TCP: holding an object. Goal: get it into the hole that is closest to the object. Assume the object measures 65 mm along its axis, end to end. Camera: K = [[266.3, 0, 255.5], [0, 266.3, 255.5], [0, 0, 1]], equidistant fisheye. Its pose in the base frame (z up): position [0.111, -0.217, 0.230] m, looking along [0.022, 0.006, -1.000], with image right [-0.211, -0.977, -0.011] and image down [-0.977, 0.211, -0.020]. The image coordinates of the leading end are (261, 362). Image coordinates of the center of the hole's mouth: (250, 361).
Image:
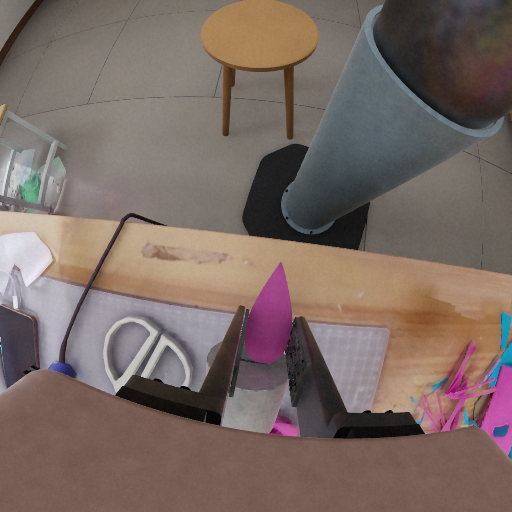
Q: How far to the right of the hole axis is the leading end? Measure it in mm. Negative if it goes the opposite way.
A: 7

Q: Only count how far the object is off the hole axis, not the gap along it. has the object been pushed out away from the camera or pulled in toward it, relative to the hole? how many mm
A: pulled in toward the camera, 2 mm

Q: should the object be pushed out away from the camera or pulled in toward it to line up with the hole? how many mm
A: pushed out away from the camera, 2 mm

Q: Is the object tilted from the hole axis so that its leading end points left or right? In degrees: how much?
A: right, 1°

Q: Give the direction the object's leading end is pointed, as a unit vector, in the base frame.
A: [-0.90, 0.35, -0.25]

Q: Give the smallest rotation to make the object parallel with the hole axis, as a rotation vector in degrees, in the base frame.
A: [0, -2, -1]

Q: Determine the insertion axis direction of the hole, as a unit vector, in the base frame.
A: [-0.89, 0.36, -0.28]

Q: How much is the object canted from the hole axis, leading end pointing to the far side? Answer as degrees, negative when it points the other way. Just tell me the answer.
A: -2

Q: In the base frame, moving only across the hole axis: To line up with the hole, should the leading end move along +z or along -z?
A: -z

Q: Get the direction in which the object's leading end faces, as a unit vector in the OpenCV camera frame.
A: [-0.15, 0.96, 0.24]

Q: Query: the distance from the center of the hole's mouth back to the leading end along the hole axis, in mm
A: 3 mm

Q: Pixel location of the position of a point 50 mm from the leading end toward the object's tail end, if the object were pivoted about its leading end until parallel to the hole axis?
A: (278, 289)

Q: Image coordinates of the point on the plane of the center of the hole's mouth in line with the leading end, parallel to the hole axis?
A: (261, 365)
